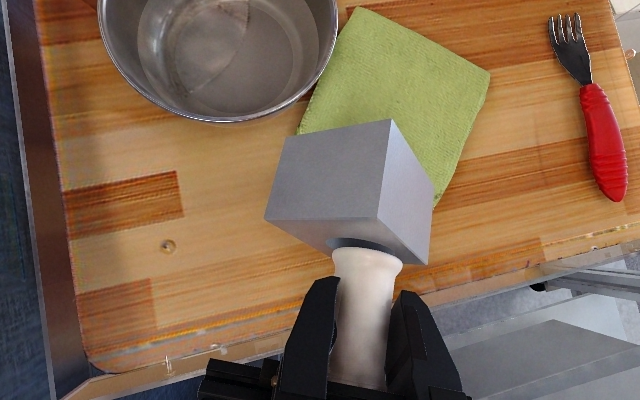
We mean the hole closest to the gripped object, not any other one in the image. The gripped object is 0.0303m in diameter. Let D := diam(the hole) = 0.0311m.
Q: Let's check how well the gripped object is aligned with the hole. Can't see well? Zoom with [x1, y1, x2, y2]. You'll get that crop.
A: [240, 140, 500, 400]
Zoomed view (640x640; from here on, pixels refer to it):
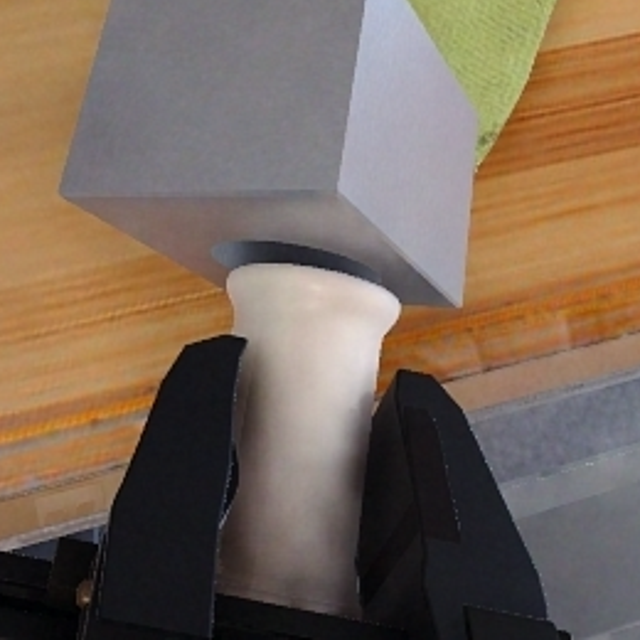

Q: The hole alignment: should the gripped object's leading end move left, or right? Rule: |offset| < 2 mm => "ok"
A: Left

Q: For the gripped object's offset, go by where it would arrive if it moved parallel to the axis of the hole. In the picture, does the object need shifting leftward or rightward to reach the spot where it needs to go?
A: It needs shifting leftward.

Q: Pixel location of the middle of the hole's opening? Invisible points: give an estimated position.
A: [294, 268]

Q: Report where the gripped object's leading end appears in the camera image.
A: [313, 287]

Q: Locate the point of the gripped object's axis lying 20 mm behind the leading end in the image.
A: [295, 403]

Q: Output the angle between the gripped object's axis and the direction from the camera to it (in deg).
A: 77

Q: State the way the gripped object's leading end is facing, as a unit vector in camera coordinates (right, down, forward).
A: [0.20, -0.91, 0.36]
